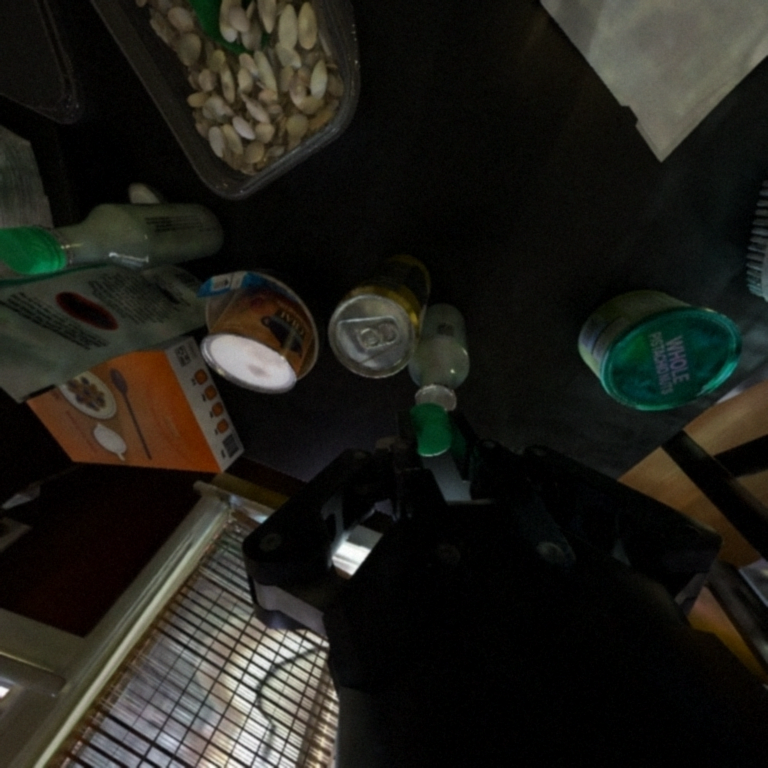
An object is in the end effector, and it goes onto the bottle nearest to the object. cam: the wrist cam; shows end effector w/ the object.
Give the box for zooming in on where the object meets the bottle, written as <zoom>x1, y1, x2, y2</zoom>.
<zoom>370, 370, 470, 470</zoom>
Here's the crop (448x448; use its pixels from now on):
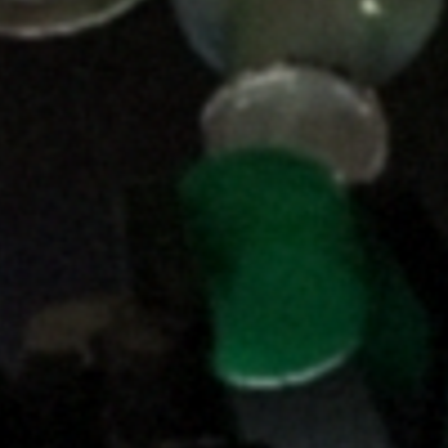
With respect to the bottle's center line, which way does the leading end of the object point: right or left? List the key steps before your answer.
Leading end at [252, 219]
10 mm back along its center line: [264, 270]
If it were straight, that would be at [247, 267]
The difference has a component of 16.7 px right
At about 7.98 px/mm, that's 16.7 / 7.98 = 2.1 mm
Its tail end leans asin(2.1 / 10) = 12° that way, so its leading end points left
Answer: Left
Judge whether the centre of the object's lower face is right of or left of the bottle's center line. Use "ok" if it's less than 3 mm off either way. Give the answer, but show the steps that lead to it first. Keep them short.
Leading end at [252, 219], bottle at [288, 208]
Gap along the axis ≈ 4.4 mm
Pushed straight on, it lands at [255, 199]
Its miss has a component of 33.8 px left
Scale that way ≈ 7.46 px/mm
Offset = 33.8 / 7.46 = 4.5 mm
Answer: Left
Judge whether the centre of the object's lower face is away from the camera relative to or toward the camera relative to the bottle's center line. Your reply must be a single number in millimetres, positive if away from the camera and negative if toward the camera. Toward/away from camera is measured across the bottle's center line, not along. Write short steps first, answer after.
Leading end at [252, 219], bottle at [288, 208]
Gap along the axis ≈ 4.4 mm
Pushed straight on, it lands at [255, 199]
Its miss has a component of 4.8 px toward the camera
Scale that way ≈ 5.92 px/mm
Offset = 4.8 / 5.92 = 0.8 mm
Answer: -0.8
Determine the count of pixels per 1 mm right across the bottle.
7.5
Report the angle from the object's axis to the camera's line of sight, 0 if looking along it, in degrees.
41 degrees
